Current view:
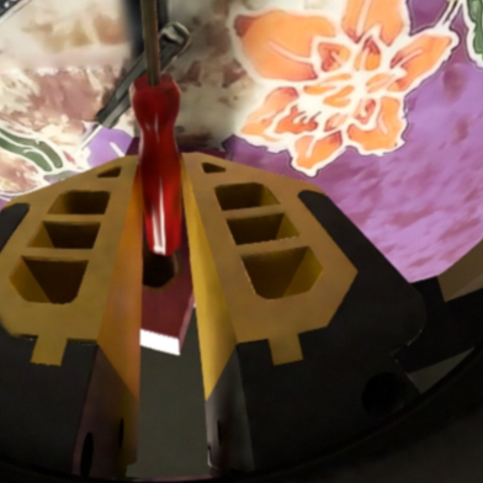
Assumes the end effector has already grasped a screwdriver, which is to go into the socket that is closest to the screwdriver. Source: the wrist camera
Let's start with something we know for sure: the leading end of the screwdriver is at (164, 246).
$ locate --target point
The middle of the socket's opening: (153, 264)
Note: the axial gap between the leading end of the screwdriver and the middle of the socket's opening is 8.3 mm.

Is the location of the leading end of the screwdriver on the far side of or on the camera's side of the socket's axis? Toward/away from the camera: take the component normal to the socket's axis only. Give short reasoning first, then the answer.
Leading end at (164, 246), socket at (153, 264)
Gap along the axis ≈ 8.3 mm
Pushed straight in, it lands at (165, 257)
Its miss has a component of 5.7 px away from the camera
Scale that way ≈ 2.7 px/mm
Offset = 5.7 / 2.7 = 2.1 mm
So: Far side
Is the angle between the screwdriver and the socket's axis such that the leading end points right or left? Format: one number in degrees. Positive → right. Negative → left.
-2
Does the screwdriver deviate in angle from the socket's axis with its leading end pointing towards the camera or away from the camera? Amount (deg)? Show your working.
If it were straight, the screwdriver would be seen about 26° from end-on
It's seen about 35° from end-on
Its rear end leans 35 - 26 = 9° away from the camera, so its leading end points towards the camera
So: Towards, 9°
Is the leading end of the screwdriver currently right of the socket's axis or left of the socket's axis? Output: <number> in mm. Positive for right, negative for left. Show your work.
Leading end at (164, 246), socket at (153, 264)
Gap along the axis ≈ 8.3 mm
Pushed straight in, it lands at (165, 257)
Its miss has a component of 13.2 px right
Scale that way ≈ 3.07 px/mm
Offset = 13.2 / 3.07 = 4.3 mm
So: +4.3
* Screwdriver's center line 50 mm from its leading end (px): (155, 114)
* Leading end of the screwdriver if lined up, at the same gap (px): (151, 254)
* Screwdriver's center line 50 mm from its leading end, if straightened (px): (152, 139)
